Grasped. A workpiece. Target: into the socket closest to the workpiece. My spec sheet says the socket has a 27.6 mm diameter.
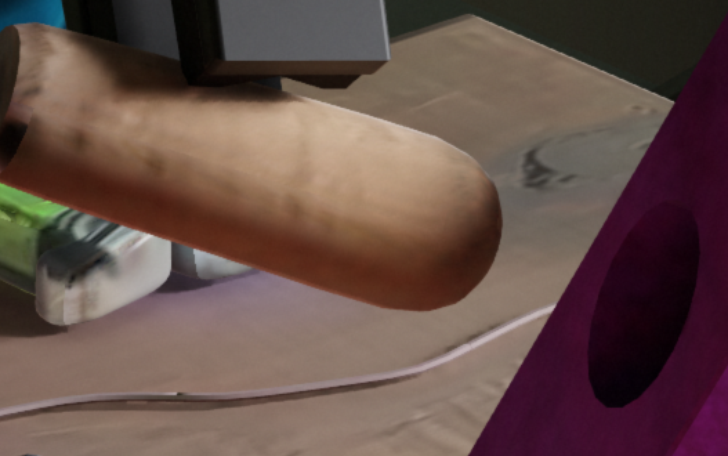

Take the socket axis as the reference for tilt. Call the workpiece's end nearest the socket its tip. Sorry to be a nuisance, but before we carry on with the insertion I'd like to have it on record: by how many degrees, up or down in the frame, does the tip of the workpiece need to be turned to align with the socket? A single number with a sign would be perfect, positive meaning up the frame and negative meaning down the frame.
-1.8°
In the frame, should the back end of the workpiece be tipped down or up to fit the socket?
up
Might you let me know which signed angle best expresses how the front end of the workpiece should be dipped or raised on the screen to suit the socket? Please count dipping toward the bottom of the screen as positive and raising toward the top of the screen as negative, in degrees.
+1.8°
